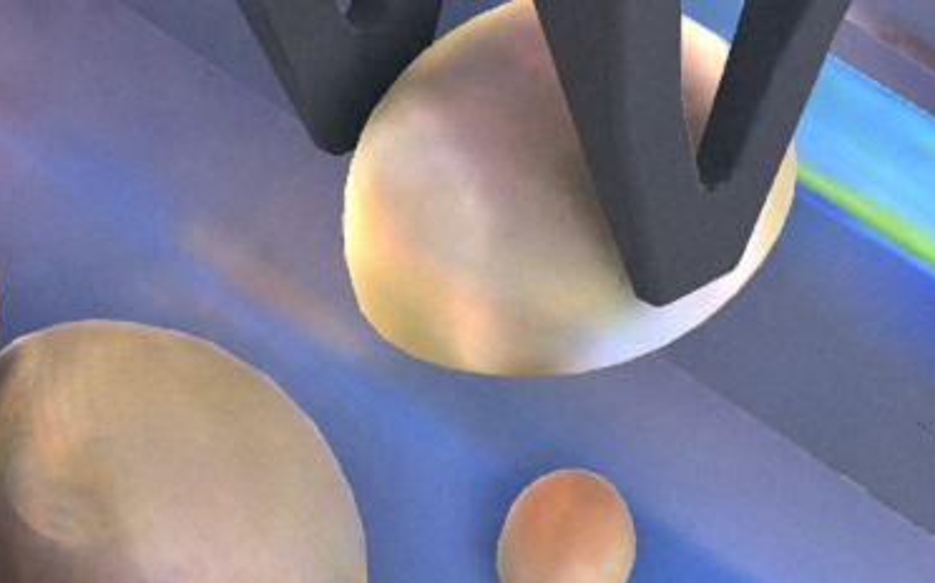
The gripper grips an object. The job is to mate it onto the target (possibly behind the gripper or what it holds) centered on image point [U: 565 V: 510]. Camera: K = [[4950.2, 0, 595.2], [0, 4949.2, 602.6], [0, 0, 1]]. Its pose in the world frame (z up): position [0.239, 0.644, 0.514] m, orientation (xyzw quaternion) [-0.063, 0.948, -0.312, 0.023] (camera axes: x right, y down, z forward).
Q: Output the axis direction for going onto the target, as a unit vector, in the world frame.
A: [0.00, 0.00, -1.00]

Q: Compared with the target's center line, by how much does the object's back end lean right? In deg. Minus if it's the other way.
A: -14

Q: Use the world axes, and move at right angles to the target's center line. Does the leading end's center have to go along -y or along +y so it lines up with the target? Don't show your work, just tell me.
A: +y

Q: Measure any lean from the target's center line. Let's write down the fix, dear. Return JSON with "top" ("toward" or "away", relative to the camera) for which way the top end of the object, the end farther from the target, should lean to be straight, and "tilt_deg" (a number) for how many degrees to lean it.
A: {"top": "toward", "tilt_deg": 6}

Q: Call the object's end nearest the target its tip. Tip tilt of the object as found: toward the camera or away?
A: As found, the tip is tilted 6° toward the camera.

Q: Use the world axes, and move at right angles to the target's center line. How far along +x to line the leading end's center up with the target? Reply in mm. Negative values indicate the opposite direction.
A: +1

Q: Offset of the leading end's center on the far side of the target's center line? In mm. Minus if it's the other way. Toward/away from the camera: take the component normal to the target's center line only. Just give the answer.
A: +5

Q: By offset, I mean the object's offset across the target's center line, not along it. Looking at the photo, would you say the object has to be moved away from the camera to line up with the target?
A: No

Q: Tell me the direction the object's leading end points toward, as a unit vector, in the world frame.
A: [-0.25, 0.06, -0.97]
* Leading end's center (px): [572, 214]
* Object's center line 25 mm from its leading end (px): [520, 63]
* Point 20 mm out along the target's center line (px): [564, 413]
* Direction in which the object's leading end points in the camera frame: [0.24, 0.65, 0.72]
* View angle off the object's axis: 48°
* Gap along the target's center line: 52 mm
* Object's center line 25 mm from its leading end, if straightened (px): [570, 73]
